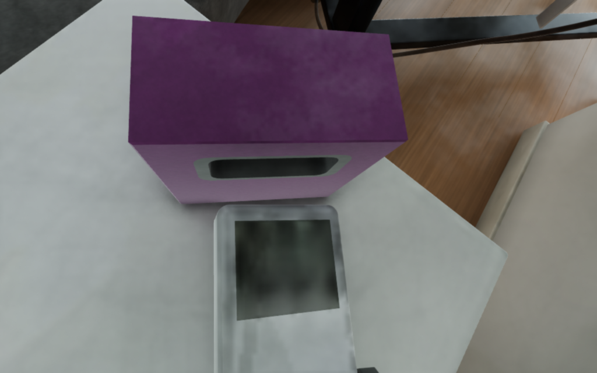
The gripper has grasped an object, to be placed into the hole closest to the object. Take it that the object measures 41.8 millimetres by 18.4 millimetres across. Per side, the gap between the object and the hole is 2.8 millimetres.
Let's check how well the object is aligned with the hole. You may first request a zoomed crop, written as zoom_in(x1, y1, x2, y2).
zoom_in(40, 3, 410, 373)
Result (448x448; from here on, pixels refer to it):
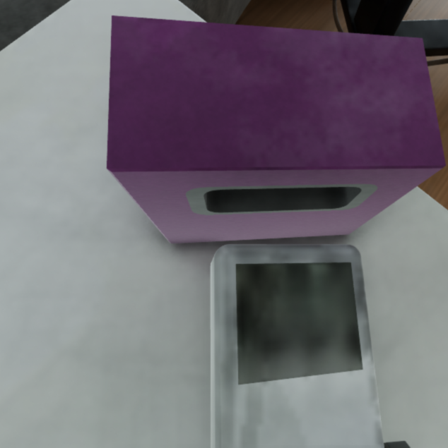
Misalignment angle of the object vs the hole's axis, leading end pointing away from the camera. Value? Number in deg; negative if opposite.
3.6
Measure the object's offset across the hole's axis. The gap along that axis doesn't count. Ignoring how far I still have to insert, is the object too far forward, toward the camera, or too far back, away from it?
It's too far forward.
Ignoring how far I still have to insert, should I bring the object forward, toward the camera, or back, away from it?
I should bring it back.
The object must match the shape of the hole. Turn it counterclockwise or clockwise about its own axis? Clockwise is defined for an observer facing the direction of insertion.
counterclockwise
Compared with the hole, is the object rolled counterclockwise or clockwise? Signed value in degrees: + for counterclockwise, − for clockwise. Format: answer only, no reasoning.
-7.7
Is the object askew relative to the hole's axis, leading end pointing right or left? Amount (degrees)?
right, 0.9 degrees
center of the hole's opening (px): (282, 200)
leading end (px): (285, 248)
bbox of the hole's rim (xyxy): [202, 186, 366, 213]
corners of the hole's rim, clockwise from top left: (202, 190), (366, 186), (343, 208), (207, 213)
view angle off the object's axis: 77.1 degrees
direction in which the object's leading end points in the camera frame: [-0.08, -0.95, 0.29]
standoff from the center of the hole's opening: 17 mm
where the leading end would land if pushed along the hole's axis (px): (281, 194)
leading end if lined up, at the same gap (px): (287, 252)
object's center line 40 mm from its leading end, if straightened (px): (297, 396)
